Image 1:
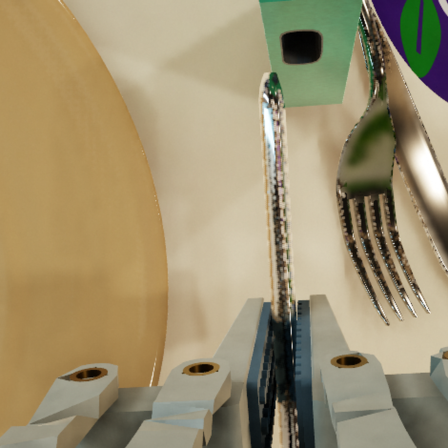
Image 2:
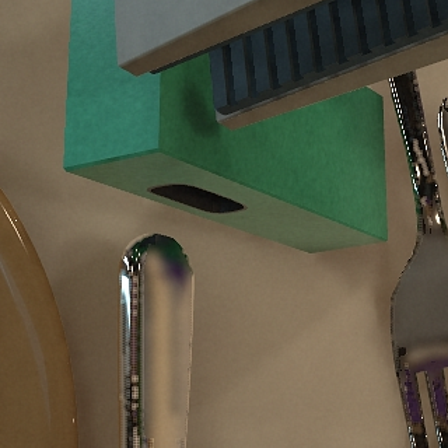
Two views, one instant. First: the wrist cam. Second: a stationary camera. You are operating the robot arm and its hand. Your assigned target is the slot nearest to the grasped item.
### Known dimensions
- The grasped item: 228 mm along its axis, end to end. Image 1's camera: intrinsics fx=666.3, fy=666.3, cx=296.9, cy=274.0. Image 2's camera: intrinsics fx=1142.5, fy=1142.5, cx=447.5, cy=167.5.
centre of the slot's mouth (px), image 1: (302, 48)
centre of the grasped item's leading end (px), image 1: (271, 76)
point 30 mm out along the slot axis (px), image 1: (310, 173)
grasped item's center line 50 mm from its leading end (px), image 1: (281, 287)
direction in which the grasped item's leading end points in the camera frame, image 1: [-0.05, -1.00, -0.01]
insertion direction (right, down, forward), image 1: [-0.07, -1.00, 0.00]
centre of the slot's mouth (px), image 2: (200, 199)
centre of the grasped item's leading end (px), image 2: (159, 236)
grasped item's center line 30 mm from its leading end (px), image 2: (154, 391)
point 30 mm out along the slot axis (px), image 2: (198, 351)
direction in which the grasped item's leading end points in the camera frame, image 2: [-0.04, -0.96, 0.27]
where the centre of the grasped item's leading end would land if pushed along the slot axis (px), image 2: (159, 202)
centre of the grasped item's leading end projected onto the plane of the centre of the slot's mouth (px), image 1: (269, 47)
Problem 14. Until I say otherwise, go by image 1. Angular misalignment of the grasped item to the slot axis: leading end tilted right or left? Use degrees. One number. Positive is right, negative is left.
1
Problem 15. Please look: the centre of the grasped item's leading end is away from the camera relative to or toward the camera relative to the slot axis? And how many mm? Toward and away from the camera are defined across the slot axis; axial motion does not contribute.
toward, 2.6 mm
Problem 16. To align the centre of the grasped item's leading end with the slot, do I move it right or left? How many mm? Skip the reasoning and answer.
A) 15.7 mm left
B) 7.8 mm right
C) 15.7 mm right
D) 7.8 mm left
B
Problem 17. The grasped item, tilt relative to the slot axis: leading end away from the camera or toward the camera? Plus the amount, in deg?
toward, 1°
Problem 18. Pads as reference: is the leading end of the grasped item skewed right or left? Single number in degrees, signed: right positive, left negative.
0
